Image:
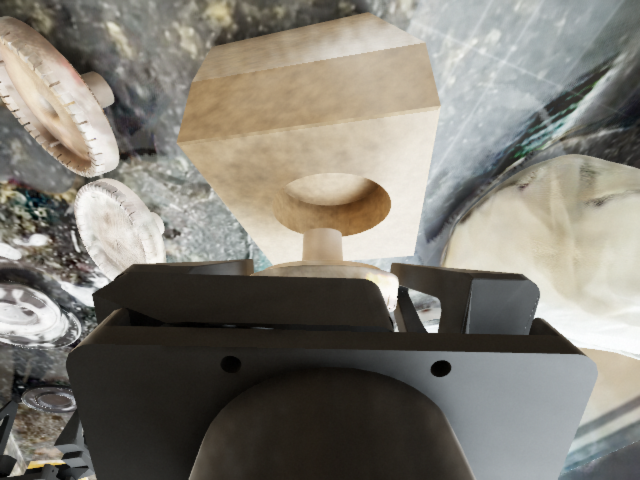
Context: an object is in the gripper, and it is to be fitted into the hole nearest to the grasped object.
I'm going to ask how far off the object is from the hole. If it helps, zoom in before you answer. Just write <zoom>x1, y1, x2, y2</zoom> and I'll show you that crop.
<zoom>190, 100, 440, 350</zoom>
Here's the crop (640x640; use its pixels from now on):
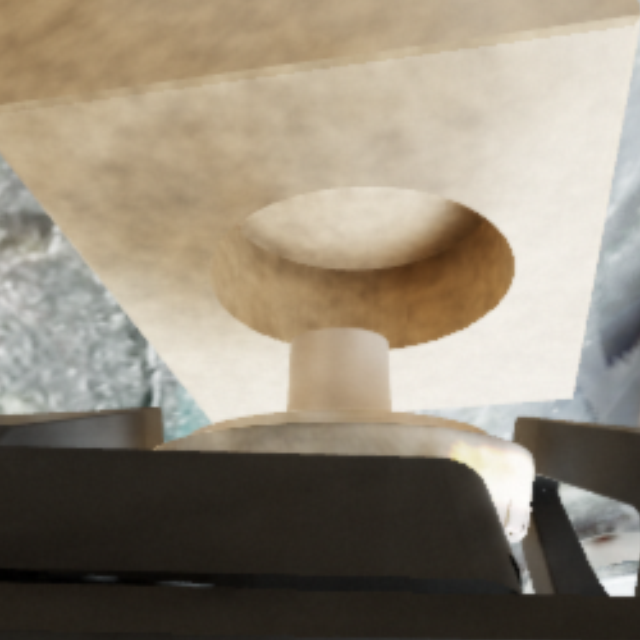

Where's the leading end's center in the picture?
(339, 342)

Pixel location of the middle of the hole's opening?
(361, 282)

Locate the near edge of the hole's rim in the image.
(361, 186)

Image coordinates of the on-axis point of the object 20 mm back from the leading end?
(339, 443)

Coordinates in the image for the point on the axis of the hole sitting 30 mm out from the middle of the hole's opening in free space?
(364, 420)

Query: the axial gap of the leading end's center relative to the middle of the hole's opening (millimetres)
13.4 mm

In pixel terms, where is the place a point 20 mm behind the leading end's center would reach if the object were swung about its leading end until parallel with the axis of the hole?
(340, 438)

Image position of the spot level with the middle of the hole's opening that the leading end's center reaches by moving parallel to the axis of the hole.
(338, 283)

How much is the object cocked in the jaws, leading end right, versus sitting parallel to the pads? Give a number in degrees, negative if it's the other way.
-1

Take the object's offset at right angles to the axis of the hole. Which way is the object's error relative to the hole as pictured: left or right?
Left

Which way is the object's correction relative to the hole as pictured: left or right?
Right

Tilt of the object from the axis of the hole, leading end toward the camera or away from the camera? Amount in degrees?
Toward, 9 degrees

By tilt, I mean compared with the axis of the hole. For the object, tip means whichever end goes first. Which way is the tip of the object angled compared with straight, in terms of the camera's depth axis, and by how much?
Toward the camera, 9°

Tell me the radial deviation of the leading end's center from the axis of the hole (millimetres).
4.6 mm
